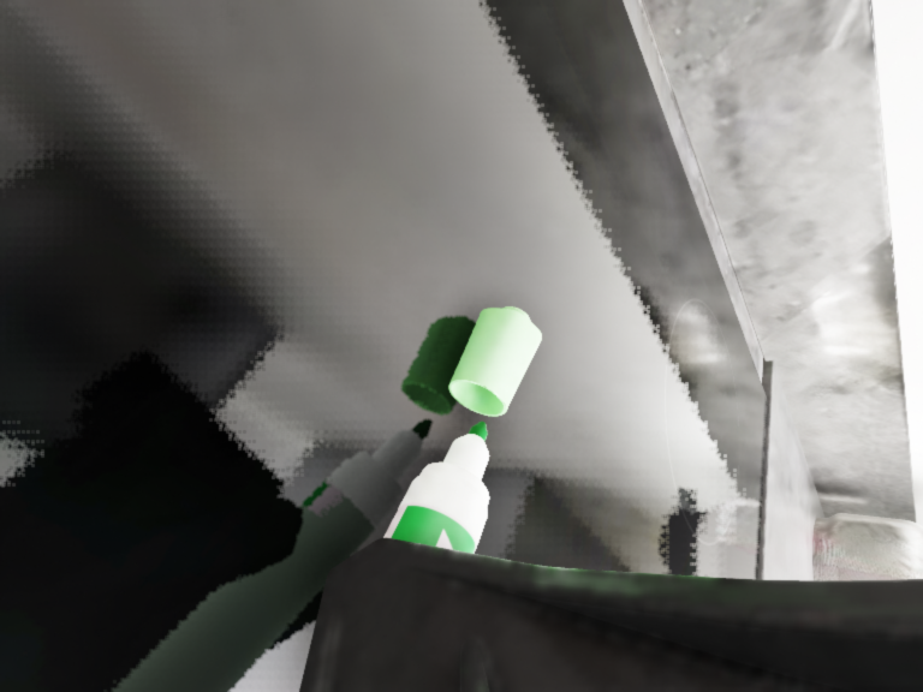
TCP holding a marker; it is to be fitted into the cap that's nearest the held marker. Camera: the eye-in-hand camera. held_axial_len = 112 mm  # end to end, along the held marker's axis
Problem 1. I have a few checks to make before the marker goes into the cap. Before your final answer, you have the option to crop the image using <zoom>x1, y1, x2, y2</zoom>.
<zoom>380, 360, 580, 560</zoom>
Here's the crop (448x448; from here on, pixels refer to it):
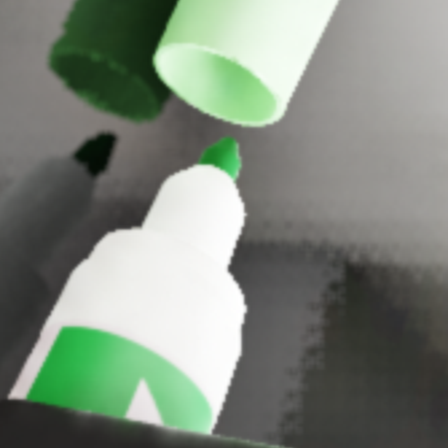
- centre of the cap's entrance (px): [217, 86]
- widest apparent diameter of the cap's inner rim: 127 px
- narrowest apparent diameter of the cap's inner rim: 56 px
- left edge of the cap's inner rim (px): [159, 58]
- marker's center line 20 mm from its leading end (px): [165, 290]
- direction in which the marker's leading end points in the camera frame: [0.35, -0.59, 0.73]
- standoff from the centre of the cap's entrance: 4 mm
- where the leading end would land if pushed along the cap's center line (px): [242, 112]
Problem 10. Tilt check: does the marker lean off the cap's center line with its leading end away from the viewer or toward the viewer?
away
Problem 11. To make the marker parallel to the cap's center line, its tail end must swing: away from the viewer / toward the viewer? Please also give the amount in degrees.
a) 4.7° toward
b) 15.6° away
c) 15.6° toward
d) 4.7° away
b
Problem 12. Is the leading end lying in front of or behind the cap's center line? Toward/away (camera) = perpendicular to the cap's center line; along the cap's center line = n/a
behind
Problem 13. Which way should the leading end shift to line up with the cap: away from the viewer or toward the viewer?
toward
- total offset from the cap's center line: 5 mm
